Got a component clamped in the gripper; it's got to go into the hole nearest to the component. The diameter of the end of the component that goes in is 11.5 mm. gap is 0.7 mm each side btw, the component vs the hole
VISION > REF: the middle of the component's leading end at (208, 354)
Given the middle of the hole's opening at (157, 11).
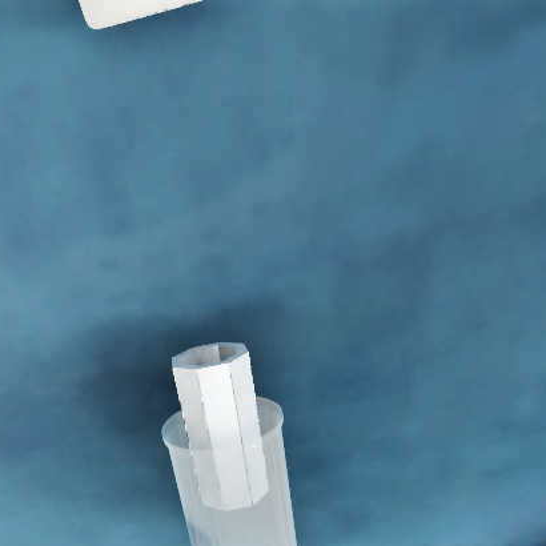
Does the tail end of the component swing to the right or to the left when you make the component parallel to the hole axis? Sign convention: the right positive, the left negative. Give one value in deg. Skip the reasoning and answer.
3
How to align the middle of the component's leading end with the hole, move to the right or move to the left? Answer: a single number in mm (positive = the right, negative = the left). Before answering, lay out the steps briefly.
Leading end at (208, 354), hole at (157, 11)
Gap along the axis ≈ 40.9 mm
Pushed straight in, it lands at (128, 20)
Its miss has a component of 30.2 px to the left
Scale that way ≈ 9.75 px/mm
Offset = 30.2 / 9.75 = 3.1 mm
So: 3.1
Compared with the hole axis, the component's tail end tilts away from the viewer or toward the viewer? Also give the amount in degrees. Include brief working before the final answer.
Leading end at (208, 354)
30 mm back along its center line: (238, 516)
If it were straight, that would be at (241, 490)
The difference has a component of 28.7 px toward the viewer
At about 4.09 px/mm, that's 28.7 / 4.09 = 7.0 mm
Its tail end leans asin(7.0 / 30) = 13° that way, so its leading end points away from the viewer
So: toward, 13°
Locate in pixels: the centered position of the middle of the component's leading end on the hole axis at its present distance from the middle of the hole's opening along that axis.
(228, 350)
